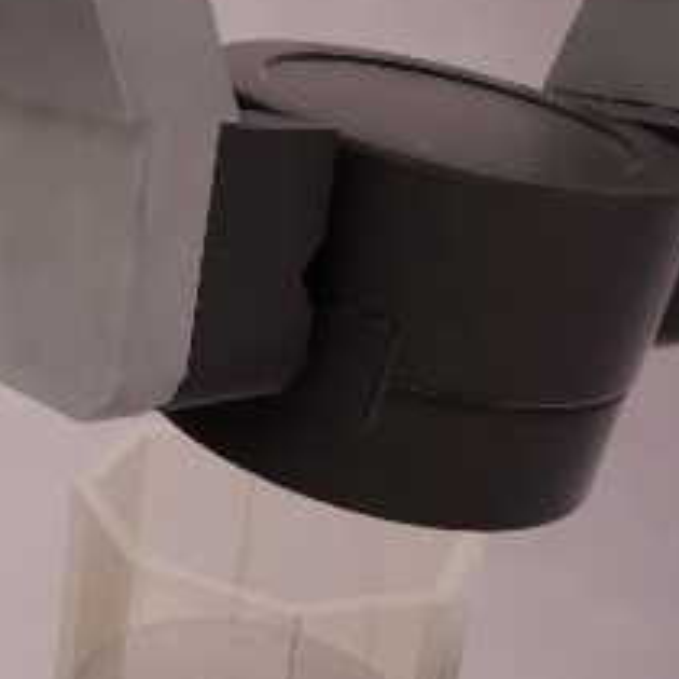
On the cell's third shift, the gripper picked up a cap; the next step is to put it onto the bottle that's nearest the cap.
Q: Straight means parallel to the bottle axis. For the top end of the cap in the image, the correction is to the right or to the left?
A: left

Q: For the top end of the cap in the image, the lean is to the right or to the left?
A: right

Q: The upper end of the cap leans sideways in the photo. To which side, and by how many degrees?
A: Right, 7.2°

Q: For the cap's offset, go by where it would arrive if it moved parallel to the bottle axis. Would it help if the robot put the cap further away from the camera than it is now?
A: No

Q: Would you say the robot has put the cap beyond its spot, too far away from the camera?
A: Yes

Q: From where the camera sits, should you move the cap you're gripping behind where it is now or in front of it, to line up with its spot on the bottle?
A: In front

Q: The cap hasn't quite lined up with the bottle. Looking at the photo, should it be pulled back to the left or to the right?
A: It should be pulled back to the left.
